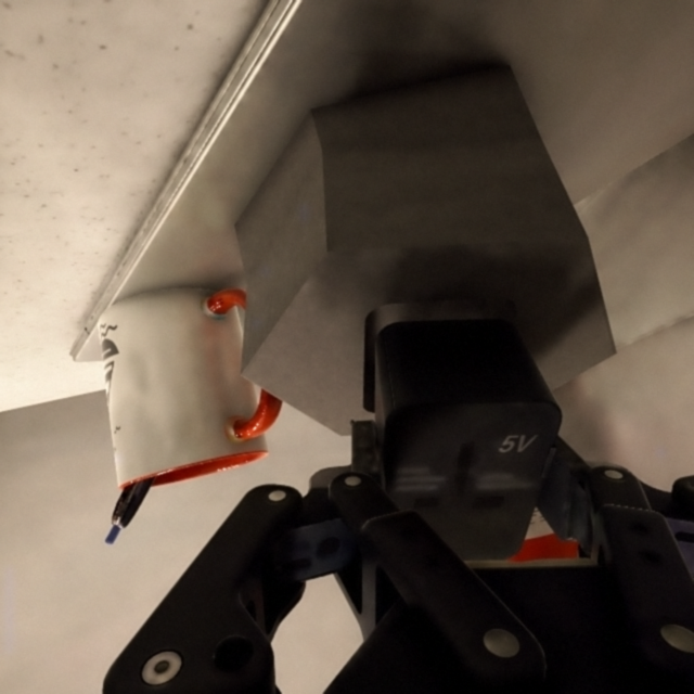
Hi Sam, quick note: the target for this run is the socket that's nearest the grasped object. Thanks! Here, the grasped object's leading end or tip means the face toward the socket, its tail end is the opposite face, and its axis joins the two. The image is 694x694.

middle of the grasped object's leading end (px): (439, 405)
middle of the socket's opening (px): (430, 365)
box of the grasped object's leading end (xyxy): [373, 316, 522, 475]
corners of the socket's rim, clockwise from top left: (365, 305), (525, 296), (475, 407), (362, 414)
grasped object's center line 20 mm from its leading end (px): (448, 446)
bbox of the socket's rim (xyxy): [362, 296, 525, 414]
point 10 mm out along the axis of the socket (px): (434, 388)
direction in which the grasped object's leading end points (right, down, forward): [-0.01, -0.58, 0.81]
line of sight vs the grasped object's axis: 44 degrees
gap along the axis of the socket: 18 mm
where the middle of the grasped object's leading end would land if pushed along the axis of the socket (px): (431, 365)
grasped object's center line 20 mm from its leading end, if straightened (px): (448, 457)
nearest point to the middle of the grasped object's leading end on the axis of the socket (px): (437, 406)

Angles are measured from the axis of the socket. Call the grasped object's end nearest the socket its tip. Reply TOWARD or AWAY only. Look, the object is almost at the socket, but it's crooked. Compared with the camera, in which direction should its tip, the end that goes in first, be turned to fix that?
TOWARD

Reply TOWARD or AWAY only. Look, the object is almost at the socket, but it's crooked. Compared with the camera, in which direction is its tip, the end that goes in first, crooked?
AWAY

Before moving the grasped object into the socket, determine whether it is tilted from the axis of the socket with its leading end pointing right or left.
left

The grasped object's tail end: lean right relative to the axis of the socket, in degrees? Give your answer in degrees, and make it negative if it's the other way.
2

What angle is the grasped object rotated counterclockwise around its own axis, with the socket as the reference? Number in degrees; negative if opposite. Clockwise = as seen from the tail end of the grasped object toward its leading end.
0
